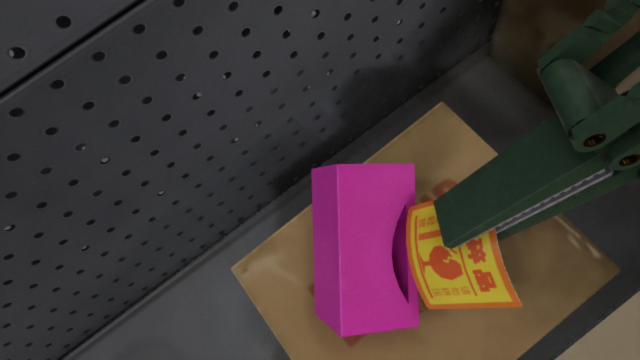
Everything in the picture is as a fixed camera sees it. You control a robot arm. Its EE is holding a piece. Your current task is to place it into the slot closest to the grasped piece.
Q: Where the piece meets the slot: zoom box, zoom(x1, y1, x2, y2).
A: zoom(380, 180, 560, 360)
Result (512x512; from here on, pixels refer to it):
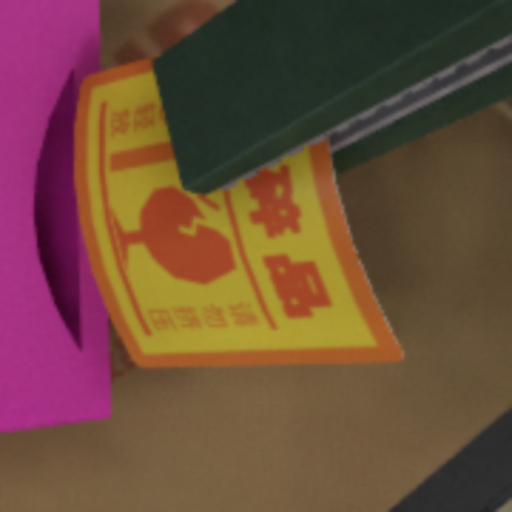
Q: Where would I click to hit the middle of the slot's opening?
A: (55, 211)
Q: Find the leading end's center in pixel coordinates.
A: (94, 221)
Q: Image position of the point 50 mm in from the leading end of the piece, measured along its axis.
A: (338, 183)
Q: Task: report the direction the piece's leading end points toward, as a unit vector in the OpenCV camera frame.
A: [-0.54, 0.25, 0.80]
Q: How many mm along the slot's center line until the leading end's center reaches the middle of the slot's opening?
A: 15.7 mm
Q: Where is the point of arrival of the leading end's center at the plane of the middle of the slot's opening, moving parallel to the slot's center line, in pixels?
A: (53, 210)
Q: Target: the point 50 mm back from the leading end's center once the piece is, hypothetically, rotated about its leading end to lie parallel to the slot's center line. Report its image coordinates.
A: (275, 270)
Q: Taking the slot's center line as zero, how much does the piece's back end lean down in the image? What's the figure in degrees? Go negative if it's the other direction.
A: -17
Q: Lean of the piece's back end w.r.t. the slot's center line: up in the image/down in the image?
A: up
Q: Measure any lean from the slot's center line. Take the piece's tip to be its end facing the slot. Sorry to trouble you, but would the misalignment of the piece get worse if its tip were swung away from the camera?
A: No
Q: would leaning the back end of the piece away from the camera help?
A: no
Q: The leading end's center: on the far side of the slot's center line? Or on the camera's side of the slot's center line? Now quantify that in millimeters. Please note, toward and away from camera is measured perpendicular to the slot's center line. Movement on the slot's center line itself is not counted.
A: camera's side, 0.5 mm
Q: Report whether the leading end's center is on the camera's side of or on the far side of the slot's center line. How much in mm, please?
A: camera's side, 0.5 mm
